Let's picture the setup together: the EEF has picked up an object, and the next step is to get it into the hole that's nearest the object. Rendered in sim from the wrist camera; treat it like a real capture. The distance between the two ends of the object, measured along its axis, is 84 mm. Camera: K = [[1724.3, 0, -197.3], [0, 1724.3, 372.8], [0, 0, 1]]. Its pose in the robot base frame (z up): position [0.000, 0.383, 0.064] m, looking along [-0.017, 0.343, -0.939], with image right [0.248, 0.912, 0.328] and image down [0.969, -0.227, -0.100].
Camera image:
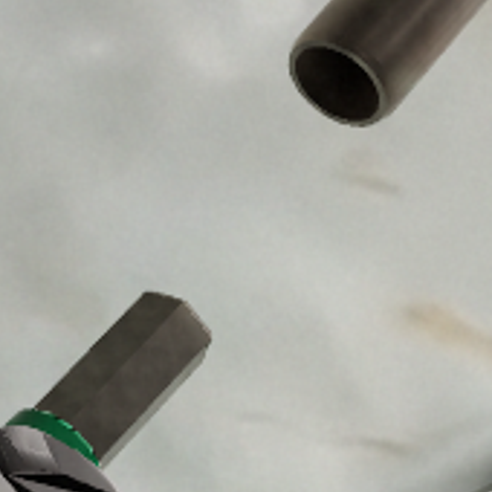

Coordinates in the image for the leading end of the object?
(178, 322)
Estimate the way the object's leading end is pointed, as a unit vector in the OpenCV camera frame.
[0.67, -0.64, 0.36]
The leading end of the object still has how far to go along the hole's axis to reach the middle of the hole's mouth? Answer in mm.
31.1 mm
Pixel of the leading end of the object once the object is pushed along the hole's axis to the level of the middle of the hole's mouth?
(357, 113)
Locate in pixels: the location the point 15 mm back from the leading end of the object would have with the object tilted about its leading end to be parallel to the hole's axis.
(85, 430)
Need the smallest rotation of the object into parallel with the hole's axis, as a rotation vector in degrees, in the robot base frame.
[3, 2, 4]
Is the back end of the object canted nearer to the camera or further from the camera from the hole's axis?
Nearer
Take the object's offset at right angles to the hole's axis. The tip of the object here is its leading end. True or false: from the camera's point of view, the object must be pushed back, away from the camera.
False
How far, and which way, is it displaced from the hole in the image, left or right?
3.5 mm right
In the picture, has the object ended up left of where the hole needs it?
No
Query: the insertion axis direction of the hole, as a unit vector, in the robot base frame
[-0.52, 0.85, 0.02]
